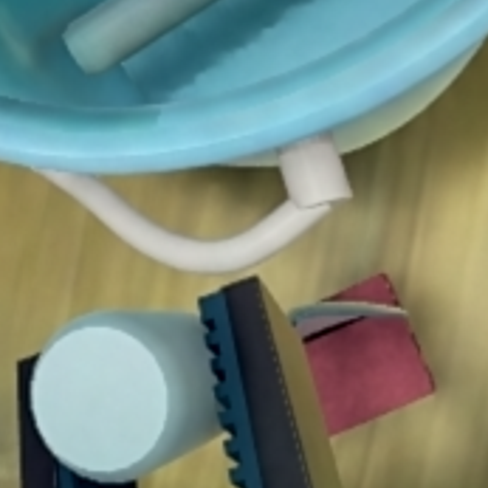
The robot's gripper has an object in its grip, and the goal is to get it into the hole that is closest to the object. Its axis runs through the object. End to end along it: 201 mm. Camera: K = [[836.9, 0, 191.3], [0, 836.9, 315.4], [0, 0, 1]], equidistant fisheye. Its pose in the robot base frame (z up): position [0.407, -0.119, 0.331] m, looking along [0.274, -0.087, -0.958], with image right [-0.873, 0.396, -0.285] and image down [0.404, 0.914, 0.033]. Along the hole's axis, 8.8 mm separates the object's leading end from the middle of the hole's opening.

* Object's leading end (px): [311, 331]
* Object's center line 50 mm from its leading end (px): [287, 333]
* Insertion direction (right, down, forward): [0.29, -0.03, 0.96]
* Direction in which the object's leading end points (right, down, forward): [0.28, 0.00, 0.96]
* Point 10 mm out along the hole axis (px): [306, 333]
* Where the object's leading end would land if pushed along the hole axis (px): [314, 330]
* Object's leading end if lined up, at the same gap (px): [306, 333]
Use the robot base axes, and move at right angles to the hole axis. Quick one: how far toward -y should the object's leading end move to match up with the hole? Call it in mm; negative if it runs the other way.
0
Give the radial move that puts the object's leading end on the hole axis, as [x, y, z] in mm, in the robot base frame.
[1.7, -0.1, 0.0]
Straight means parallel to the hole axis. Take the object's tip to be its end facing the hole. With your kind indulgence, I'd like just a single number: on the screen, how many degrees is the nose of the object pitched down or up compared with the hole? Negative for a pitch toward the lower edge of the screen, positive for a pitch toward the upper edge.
-2.1°
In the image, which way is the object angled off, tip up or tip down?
Tip down
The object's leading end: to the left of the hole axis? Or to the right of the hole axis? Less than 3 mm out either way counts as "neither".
neither
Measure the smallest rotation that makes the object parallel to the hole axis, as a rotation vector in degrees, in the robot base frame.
[-2, 1, 0]
